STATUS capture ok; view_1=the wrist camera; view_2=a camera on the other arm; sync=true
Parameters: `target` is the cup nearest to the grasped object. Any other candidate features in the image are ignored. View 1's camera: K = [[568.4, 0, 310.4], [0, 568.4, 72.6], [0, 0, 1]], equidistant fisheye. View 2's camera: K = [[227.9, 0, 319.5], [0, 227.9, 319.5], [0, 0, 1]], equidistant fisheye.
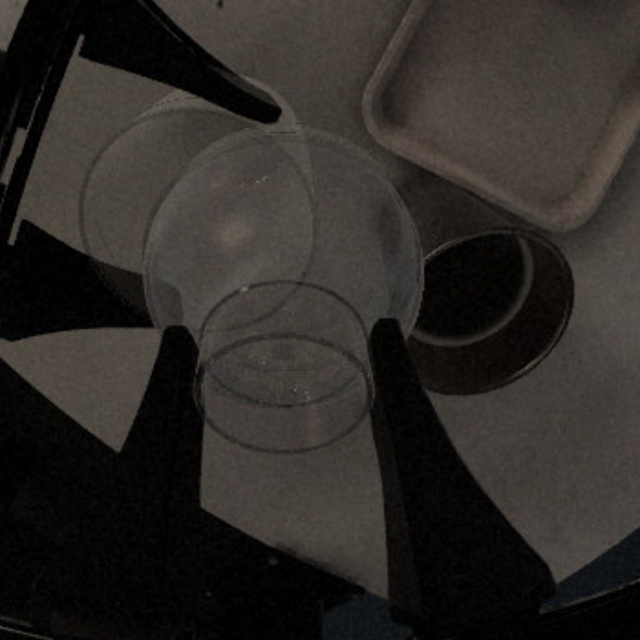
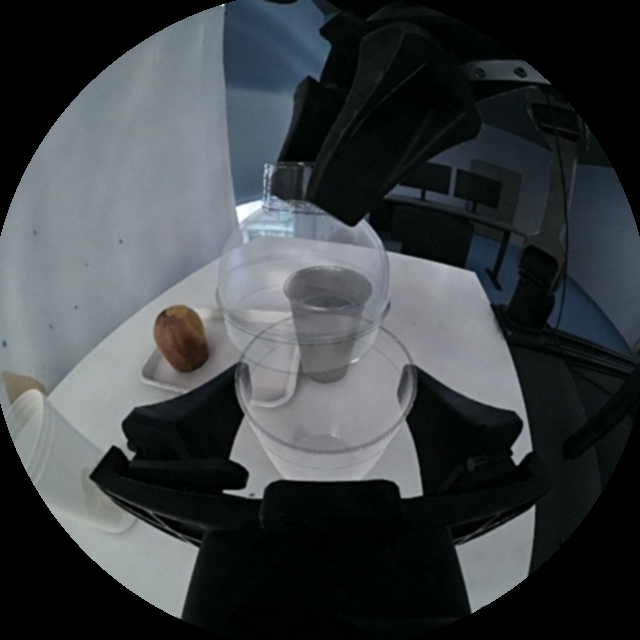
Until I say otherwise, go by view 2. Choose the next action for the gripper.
Tilt the grasped object's back end 5° to the left and 2° nearer to the camera, pivoting on its leading end. Shift the grasped object 11.8 mm to the right and 28.6 mm nearer to the camera. Then push it straight in.
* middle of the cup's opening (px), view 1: (194, 229)
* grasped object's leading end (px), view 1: (283, 237)
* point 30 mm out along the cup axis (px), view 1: (179, 266)
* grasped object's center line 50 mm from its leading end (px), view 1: (283, 330)
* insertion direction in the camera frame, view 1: [-0.04, -0.12, 0.99]
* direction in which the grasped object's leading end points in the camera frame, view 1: [-0.04, -0.21, 0.98]
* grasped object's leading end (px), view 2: (301, 317)
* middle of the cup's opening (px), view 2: (326, 365)
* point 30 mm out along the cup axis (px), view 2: (328, 312)
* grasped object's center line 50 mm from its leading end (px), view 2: (308, 223)
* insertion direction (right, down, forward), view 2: [0.00, 0.79, 0.61]
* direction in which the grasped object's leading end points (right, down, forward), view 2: [-0.09, 0.82, 0.57]
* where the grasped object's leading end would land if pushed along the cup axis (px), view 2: (302, 327)
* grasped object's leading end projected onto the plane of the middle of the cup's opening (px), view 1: (284, 230)

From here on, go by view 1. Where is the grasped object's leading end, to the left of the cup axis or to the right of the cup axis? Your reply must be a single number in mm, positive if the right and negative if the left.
30.1
